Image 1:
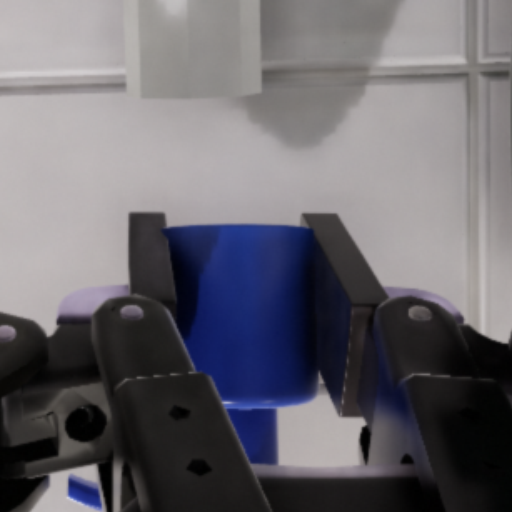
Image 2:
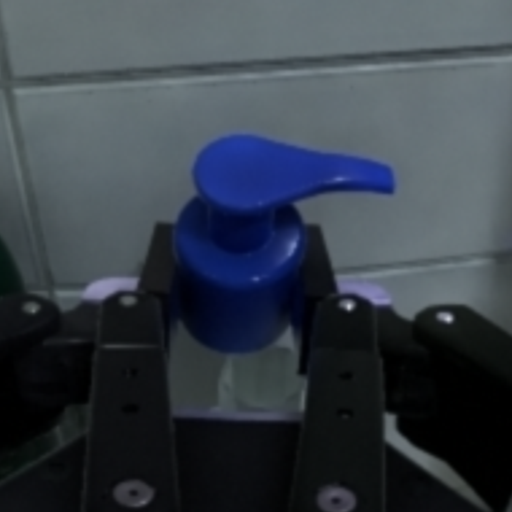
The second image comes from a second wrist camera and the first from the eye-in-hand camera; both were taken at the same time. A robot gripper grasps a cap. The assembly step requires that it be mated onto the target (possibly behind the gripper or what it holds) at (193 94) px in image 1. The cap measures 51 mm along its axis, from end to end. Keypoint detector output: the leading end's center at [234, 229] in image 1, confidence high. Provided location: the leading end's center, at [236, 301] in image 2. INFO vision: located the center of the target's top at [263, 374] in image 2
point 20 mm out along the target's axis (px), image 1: [196, 200]
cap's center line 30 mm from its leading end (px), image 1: [238, 392]
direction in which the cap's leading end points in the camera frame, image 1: [0.00, -0.98, 0.19]
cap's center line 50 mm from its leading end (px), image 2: [242, 172]
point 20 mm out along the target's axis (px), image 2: [265, 324]
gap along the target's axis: 0.0264 m
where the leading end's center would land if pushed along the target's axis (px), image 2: [236, 370]
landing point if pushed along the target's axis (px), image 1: [231, 92]
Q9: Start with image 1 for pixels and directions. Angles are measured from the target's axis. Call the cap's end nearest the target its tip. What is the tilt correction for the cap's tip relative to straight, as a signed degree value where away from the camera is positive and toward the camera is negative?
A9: -16°
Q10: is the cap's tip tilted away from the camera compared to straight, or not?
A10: yes
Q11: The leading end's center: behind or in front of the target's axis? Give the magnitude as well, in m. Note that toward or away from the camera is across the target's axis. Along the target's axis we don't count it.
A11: behind, 0.0028 m
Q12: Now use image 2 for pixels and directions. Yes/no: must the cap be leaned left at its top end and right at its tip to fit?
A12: yes
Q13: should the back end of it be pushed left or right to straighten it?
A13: left
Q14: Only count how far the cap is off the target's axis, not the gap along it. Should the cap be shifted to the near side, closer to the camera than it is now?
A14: Yes
